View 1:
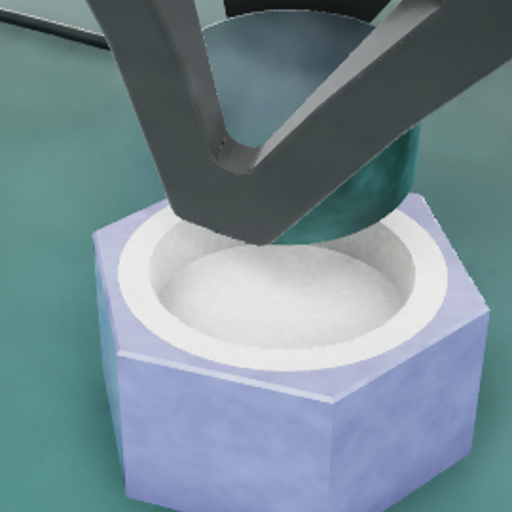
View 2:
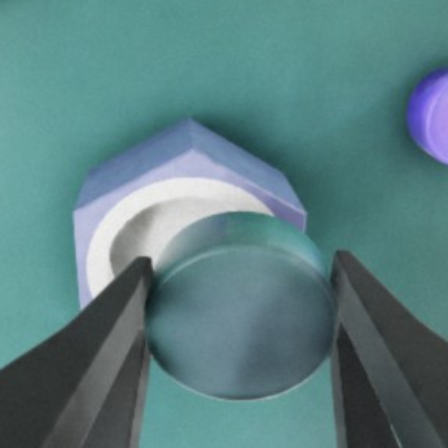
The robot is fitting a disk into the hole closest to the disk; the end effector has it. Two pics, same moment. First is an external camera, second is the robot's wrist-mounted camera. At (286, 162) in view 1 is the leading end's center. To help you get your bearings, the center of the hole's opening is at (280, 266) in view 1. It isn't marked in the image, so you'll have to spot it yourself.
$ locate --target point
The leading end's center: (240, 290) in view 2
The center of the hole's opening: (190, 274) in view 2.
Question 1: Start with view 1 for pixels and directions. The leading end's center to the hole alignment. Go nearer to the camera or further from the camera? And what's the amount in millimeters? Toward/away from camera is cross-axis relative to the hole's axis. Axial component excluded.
11 mm nearer
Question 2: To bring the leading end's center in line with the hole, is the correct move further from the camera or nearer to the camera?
Nearer
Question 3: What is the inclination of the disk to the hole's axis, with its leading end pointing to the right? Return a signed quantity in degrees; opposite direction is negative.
1
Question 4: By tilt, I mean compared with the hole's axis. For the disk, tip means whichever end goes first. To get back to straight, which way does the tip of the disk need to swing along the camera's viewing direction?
Toward the camera
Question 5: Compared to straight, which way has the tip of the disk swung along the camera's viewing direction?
Away from the camera
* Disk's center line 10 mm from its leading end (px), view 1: (286, 108)
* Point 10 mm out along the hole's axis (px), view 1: (281, 210)
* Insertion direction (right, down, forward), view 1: [0.05, 0.82, 0.57]
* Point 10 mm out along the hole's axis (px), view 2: (192, 296)
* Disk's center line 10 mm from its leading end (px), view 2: (240, 317)
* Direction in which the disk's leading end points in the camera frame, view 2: [0.00, -0.28, 0.96]
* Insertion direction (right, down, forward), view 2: [-0.12, -0.28, 0.95]
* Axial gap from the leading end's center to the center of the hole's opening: 12 mm
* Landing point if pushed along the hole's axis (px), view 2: (234, 264)
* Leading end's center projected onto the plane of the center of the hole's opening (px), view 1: (284, 227)
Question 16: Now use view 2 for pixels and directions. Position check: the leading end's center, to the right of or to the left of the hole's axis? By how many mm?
11 mm right
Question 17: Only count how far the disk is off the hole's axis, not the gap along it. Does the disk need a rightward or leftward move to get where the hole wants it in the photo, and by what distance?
Leftward, 11 mm
